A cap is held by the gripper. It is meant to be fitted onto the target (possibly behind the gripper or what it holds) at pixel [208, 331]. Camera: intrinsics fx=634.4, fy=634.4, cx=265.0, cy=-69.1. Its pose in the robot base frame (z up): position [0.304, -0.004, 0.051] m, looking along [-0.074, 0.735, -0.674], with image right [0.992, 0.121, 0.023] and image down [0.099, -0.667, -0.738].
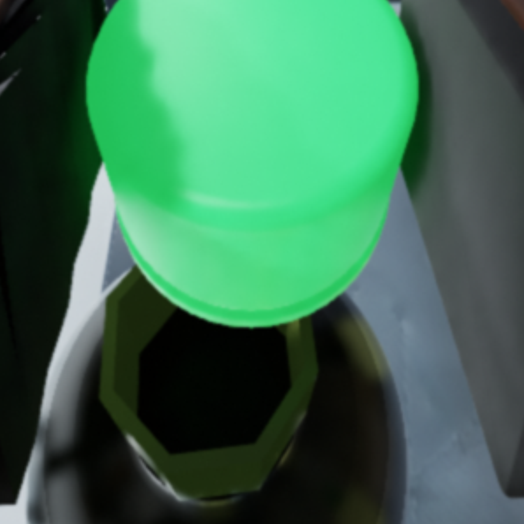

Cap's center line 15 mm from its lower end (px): (252, 109)
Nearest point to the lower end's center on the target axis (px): (204, 295)
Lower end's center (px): (252, 175)
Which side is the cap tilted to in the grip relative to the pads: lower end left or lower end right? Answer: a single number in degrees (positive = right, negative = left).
0
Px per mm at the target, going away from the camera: 10.2
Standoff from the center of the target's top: 11.4 mm
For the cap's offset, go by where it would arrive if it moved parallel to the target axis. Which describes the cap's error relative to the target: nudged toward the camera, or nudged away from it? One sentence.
It's nudged away from the camera.
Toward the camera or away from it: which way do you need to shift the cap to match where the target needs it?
Toward
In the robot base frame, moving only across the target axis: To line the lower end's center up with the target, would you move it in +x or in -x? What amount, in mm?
3.0 mm -x
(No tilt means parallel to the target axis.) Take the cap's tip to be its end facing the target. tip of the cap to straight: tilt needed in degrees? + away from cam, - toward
-3°
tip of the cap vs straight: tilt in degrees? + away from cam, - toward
+3°
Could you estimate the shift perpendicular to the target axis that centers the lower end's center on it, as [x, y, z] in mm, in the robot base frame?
[-3.0, -13.0, 0.0]
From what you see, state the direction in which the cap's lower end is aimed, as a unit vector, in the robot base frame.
[0.00, 0.06, -1.00]
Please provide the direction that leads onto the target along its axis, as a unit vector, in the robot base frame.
[0.00, 0.00, -1.00]
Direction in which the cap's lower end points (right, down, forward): [-0.02, 0.70, 0.72]
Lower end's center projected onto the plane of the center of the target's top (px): (251, 218)
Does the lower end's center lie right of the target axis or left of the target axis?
Right
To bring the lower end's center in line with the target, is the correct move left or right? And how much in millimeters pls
5.5 mm left
